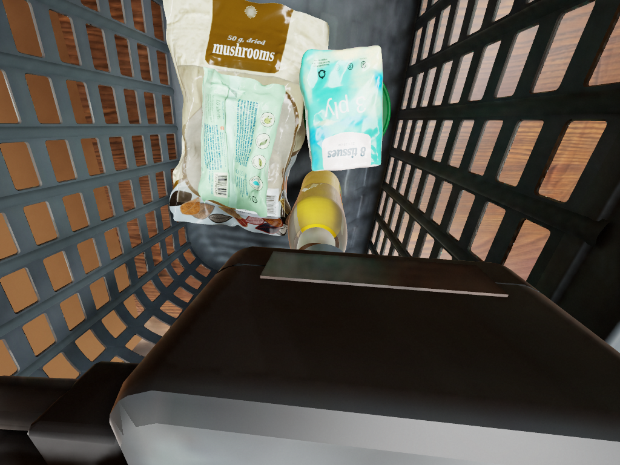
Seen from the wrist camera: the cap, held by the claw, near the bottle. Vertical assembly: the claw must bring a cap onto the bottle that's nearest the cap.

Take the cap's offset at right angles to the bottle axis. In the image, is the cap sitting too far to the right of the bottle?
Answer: Yes
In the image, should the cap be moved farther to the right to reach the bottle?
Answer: No
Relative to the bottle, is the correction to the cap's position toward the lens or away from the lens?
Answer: Away from the lens
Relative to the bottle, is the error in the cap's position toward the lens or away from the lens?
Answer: Toward the lens
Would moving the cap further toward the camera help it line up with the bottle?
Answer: No
